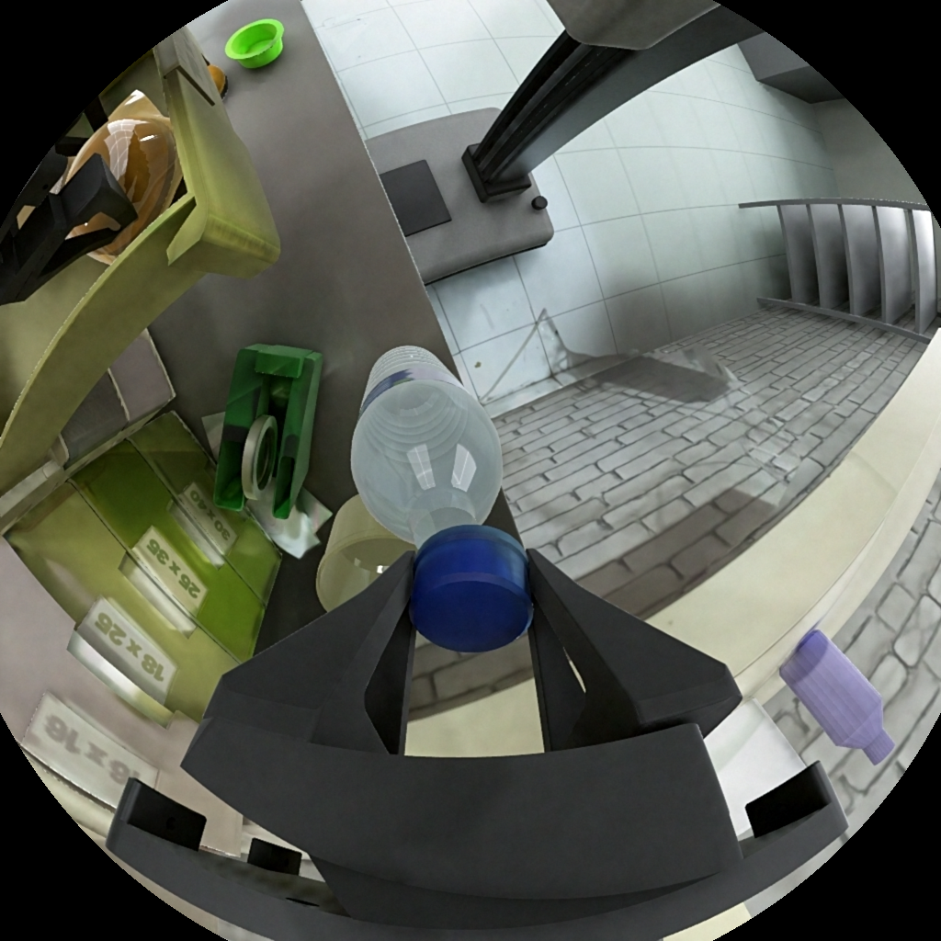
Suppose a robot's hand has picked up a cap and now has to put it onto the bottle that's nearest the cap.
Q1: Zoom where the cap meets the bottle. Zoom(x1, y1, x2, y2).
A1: zoom(320, 360, 620, 660)
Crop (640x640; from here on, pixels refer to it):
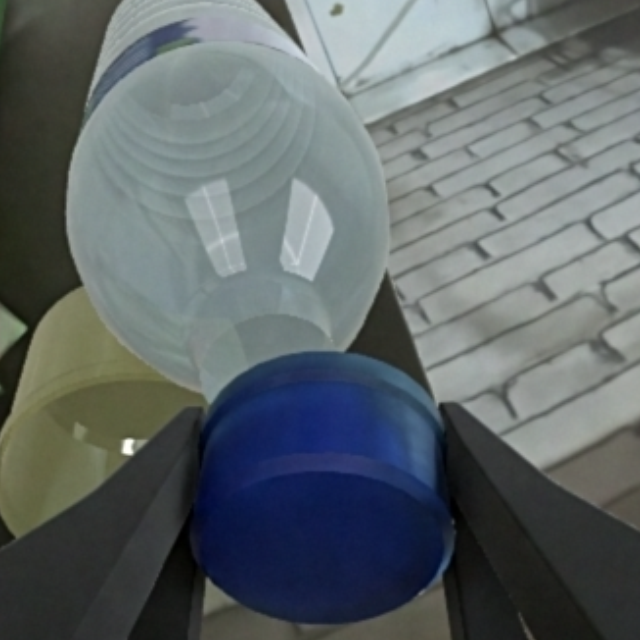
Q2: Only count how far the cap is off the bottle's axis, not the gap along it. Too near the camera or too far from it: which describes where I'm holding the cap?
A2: Too near the camera.
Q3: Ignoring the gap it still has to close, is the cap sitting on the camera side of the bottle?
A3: Yes
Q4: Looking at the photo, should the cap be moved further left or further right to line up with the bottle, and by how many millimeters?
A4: Further left, 5 mm
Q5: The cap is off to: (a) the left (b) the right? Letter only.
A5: b
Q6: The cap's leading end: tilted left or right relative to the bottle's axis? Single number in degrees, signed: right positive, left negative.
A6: 13
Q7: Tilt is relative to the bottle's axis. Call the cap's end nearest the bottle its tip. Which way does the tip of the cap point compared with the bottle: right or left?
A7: Right
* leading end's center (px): [323, 450]
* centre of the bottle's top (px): [270, 374]
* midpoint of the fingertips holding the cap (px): [321, 437]
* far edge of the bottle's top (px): [286, 426]
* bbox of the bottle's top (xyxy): [199, 313, 338, 429]
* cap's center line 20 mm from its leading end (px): [322, 557]
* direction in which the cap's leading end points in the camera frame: [0.01, -0.45, 0.89]
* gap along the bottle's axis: 33 mm
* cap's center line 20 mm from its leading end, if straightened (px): [357, 552]
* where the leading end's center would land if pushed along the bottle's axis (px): [283, 329]
